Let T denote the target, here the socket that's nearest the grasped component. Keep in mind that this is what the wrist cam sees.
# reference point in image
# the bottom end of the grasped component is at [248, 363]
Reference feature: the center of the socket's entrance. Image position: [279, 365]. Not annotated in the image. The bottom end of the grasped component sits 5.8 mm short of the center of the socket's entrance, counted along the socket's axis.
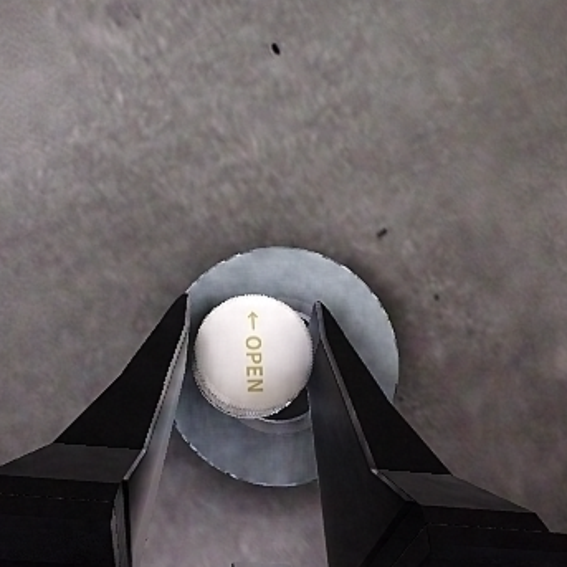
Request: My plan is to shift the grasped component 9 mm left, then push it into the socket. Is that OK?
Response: Not yet. That move goes the wrong way. Tilt the grasped component's rear end 5.3 degrees left and 9.6 degrees down in the image, pivoting on its leading end. Move the grasped component 9 mm right. Then guide it straight in.
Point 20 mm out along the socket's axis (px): [285, 363]
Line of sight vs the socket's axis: 4.2 degrees
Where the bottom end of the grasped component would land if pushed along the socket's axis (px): [248, 363]
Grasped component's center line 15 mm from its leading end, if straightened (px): [249, 361]
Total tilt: 11.0 degrees
